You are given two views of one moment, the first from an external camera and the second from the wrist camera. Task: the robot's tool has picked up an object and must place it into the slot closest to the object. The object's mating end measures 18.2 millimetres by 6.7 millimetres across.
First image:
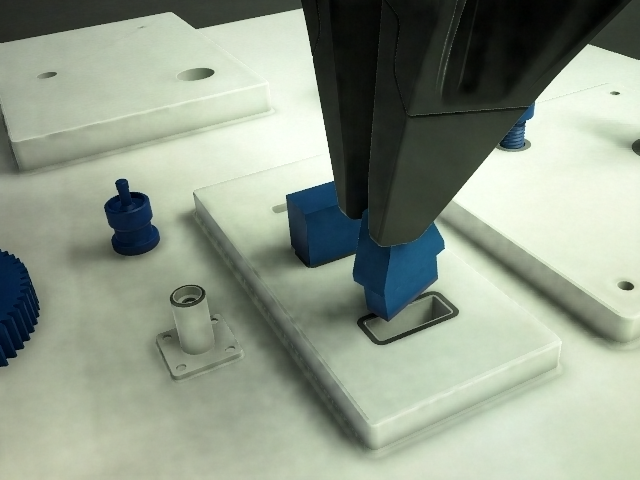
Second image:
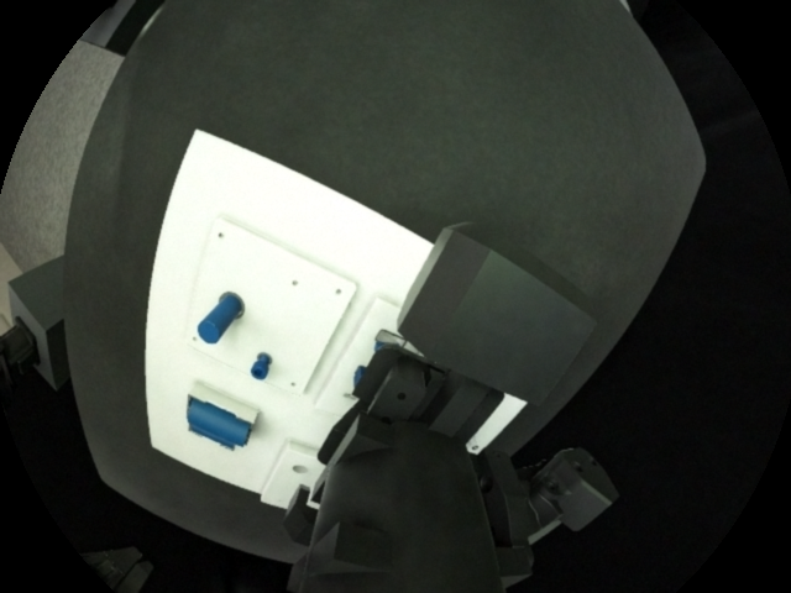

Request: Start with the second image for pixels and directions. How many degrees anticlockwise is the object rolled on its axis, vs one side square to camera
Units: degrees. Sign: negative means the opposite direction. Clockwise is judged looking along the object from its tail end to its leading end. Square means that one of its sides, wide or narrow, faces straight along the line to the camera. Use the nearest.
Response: -33

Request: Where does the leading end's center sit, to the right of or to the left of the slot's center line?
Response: left

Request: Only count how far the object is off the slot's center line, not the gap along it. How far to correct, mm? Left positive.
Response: -4.4 mm

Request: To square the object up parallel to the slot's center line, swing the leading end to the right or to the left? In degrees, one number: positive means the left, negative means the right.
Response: -8

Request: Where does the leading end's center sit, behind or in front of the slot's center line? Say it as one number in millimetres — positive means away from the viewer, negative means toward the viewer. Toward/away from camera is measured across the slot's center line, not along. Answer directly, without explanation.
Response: 2.6

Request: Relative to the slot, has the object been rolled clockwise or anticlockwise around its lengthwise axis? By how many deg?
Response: 16° anticlockwise

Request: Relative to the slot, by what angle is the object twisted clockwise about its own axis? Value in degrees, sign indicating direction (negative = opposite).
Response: -16

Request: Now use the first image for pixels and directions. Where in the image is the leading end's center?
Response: (403, 294)

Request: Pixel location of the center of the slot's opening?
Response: (408, 316)

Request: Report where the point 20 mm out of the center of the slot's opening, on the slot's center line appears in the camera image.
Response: (408, 245)

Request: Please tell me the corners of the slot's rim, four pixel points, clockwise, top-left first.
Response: (364, 321), (433, 295), (452, 311), (380, 340)

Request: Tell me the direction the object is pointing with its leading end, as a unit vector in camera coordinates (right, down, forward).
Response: [0.16, 0.77, 0.62]

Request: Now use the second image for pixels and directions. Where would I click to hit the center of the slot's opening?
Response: (391, 340)

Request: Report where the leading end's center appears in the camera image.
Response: (386, 346)

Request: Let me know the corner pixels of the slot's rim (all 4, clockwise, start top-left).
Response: (382, 331), (404, 341), (399, 348), (377, 339)

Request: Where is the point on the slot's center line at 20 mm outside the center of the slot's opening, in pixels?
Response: (394, 355)

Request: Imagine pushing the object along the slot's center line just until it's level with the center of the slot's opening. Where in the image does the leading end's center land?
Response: (386, 344)

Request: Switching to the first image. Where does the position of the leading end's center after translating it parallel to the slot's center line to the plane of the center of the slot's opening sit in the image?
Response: (403, 303)
